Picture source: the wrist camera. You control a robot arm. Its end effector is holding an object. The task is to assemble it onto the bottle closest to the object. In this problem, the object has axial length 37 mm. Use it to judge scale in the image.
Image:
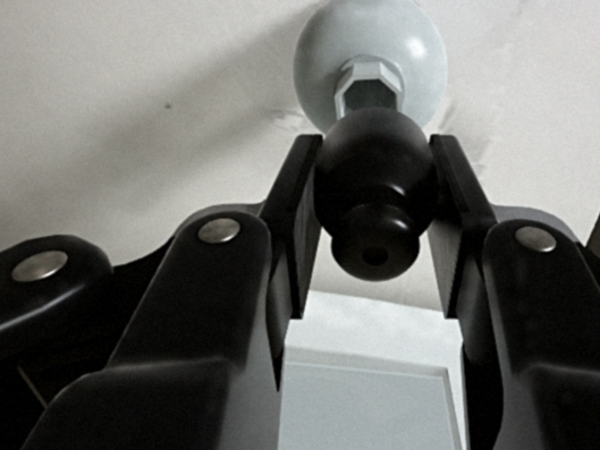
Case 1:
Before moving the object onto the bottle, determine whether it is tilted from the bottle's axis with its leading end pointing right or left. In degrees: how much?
0 degrees
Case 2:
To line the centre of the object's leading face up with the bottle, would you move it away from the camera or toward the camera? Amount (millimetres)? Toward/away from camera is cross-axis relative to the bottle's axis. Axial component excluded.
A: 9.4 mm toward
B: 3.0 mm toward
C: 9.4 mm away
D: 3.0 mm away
B
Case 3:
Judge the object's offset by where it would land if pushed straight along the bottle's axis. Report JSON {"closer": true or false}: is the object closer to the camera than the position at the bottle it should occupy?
{"closer": false}
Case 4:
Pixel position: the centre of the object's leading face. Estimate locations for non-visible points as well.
(375, 157)
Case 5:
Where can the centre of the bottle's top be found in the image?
(368, 107)
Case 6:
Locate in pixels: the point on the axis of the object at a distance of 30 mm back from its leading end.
(375, 231)
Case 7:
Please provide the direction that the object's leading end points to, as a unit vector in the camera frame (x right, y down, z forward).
[0.00, -0.51, 0.86]
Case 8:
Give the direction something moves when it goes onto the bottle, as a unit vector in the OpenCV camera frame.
[-0.01, -0.51, 0.86]
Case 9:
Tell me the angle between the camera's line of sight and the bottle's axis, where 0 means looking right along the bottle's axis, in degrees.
19 degrees
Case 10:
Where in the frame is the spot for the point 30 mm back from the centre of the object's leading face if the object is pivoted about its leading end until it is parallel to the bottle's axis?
(376, 231)
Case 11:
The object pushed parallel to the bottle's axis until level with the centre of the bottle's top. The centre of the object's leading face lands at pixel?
(374, 116)
